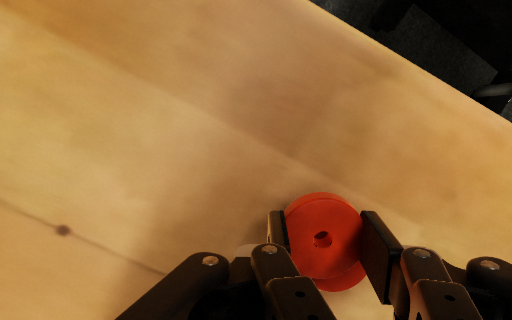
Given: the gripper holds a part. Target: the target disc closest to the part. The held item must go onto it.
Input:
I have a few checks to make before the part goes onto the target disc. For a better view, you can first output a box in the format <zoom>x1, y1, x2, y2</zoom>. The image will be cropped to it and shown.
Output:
<zoom>210, 70, 460, 320</zoom>
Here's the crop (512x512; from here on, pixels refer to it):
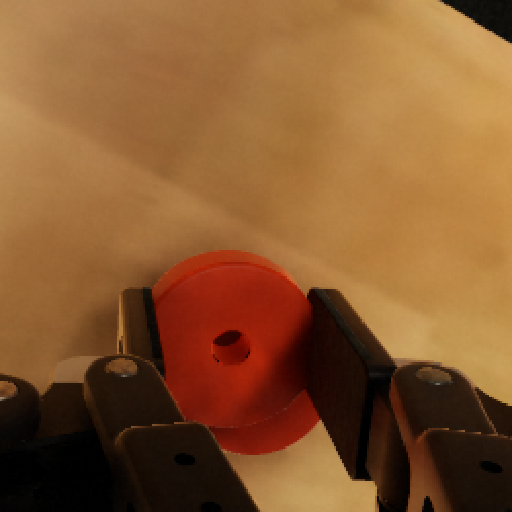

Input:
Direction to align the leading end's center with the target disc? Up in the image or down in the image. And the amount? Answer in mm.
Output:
13.4 mm down

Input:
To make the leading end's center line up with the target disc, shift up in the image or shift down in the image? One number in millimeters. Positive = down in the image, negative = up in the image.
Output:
+13.4

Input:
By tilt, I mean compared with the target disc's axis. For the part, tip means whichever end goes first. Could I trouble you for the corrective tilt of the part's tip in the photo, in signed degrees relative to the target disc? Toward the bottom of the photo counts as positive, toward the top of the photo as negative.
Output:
+7°

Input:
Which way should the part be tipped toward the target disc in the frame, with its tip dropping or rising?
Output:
dropping

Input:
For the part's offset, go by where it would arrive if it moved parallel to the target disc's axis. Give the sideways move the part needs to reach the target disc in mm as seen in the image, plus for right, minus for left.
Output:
+10.0 mm

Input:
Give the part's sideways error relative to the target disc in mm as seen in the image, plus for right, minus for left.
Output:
-10.0 mm

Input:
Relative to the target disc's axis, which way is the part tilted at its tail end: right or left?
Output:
left

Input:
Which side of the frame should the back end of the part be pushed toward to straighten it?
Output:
Right
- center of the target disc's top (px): (259, 378)
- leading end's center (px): (223, 329)
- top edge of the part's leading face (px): (227, 248)
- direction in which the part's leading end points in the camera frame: [0.00, -0.24, 0.97]
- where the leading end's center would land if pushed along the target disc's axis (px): (217, 322)
